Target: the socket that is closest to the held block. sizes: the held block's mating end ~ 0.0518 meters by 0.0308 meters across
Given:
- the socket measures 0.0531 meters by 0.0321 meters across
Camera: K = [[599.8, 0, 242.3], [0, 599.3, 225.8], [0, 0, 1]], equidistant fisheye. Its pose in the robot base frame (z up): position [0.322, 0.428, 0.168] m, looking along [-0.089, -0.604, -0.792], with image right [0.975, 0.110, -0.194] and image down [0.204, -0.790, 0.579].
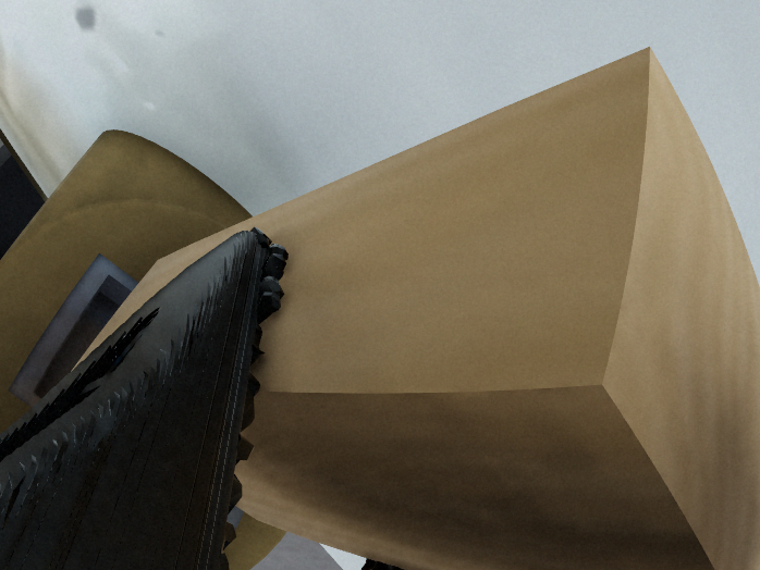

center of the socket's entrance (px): (166, 399)
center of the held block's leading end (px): (207, 396)
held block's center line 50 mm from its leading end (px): (376, 405)
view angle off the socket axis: 27 deg
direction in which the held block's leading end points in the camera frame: [-0.50, 0.21, 0.84]
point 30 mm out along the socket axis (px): (241, 389)
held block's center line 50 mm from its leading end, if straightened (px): (391, 370)
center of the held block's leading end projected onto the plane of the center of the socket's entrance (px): (174, 400)

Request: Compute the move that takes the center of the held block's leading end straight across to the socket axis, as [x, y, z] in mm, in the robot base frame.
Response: [-1.5, 0.8, 0.6]

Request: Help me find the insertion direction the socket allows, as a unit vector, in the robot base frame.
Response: [-0.55, -0.76, -0.34]

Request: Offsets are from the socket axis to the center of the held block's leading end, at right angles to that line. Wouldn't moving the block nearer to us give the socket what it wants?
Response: Yes

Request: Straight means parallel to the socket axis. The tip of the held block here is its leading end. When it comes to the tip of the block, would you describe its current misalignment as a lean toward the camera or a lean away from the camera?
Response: Away

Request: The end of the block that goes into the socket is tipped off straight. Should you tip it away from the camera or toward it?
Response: toward

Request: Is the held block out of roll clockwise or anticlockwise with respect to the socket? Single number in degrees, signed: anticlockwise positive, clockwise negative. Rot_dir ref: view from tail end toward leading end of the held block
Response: -4

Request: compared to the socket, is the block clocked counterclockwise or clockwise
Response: clockwise

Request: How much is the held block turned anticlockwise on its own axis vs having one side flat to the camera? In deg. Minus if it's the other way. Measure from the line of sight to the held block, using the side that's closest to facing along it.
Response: -32

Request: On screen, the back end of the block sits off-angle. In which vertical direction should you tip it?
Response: Up

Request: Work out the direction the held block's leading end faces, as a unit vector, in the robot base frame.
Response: [-0.52, -0.73, -0.44]
